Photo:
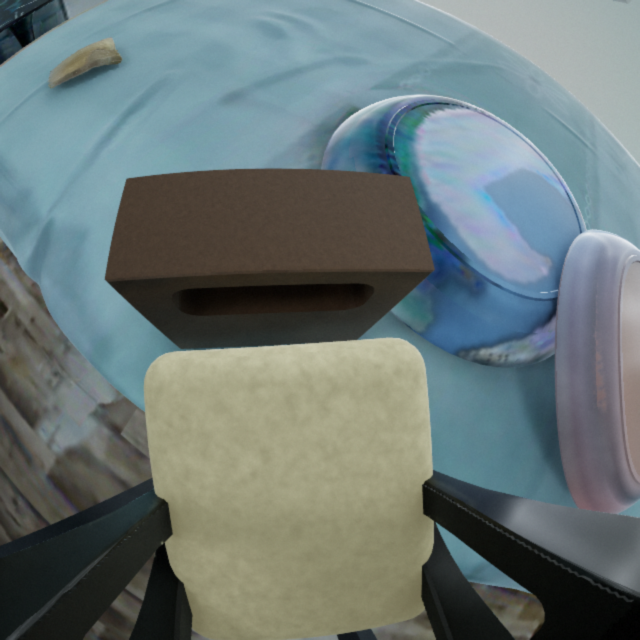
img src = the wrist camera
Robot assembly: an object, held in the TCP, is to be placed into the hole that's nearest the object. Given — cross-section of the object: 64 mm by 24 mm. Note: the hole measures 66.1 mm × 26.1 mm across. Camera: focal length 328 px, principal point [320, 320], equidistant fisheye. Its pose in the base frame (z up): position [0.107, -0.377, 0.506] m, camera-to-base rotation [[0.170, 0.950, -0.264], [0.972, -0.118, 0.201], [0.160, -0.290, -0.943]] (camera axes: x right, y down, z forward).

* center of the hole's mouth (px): [273, 300]
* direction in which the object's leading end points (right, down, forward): [-0.08, -0.98, 0.18]
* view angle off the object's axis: 84 degrees
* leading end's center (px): [282, 347]
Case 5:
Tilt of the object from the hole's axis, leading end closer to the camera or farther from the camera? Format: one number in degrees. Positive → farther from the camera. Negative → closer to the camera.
-6
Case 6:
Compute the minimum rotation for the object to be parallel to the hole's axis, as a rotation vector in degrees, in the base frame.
[0, -6, -1]
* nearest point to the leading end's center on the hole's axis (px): [277, 365]
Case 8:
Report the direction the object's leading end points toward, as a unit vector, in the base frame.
[-0.99, 0.07, 0.10]
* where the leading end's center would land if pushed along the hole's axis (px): [277, 263]
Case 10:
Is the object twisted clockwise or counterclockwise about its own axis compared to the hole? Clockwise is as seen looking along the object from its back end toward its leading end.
counterclockwise
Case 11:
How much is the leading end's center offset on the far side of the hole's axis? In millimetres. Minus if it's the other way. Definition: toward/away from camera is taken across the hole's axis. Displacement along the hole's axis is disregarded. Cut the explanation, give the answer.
-27.1
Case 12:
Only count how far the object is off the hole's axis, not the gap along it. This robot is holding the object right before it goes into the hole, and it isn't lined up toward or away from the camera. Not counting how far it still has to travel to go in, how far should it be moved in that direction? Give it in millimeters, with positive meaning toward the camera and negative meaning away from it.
-27.1 mm
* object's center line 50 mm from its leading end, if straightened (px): [301, 556]
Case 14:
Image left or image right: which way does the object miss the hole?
Image right
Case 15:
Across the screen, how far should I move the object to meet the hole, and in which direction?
1.7 mm to the left
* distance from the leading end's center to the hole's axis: 27.1 mm
